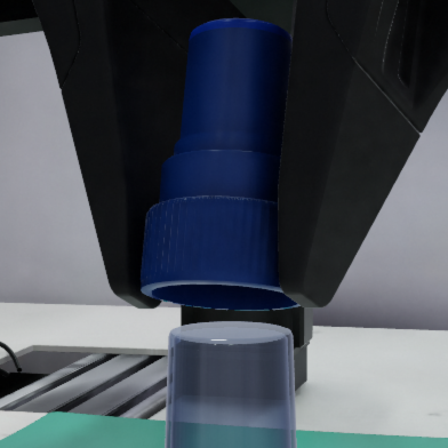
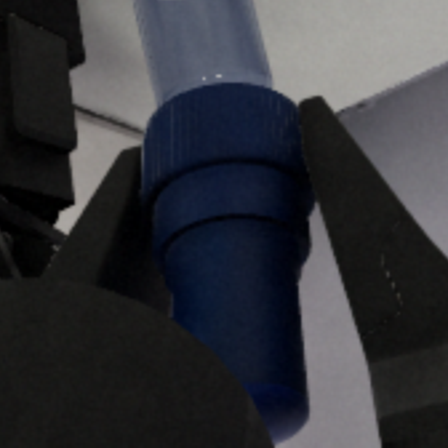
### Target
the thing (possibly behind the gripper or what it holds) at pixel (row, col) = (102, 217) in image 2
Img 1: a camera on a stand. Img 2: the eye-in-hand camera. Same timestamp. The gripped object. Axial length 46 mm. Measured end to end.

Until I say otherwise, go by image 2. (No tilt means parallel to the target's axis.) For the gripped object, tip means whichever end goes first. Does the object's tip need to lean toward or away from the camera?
It needs to lean toward the camera.

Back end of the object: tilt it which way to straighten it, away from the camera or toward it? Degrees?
Away from the camera, 15°

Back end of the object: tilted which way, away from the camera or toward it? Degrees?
Toward the camera, 15°

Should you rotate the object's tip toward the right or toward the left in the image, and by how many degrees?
Toward the left, 8°

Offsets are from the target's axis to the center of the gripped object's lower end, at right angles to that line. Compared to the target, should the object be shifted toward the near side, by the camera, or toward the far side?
Toward the near side, 2 mm.
